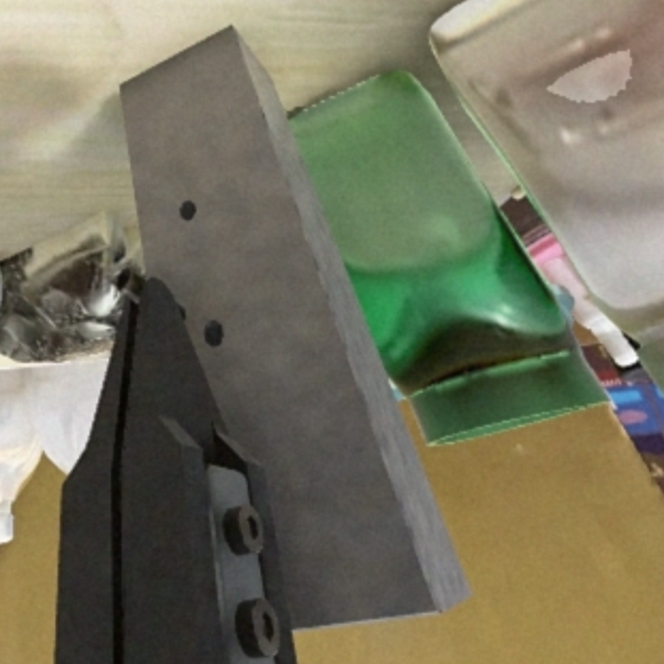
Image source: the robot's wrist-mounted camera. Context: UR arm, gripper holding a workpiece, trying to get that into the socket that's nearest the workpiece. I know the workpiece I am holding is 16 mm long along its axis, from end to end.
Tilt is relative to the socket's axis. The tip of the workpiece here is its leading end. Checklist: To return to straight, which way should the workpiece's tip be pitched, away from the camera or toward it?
The tip should be pitched 19° away from the camera.
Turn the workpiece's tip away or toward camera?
away
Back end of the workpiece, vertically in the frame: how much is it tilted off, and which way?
6°, up
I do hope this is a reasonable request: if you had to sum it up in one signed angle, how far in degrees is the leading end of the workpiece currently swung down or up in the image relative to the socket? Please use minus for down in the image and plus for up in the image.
-6°
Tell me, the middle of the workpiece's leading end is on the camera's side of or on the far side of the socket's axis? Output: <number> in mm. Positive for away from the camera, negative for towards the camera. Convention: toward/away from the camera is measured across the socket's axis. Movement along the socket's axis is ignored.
0
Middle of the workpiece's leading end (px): (178, 316)
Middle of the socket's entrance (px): (213, 333)
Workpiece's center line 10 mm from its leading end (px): (145, 294)
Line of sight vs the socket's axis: 29°
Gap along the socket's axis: 17 mm
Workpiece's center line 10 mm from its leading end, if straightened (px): (154, 303)
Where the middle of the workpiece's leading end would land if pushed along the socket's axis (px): (214, 333)
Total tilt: 20°
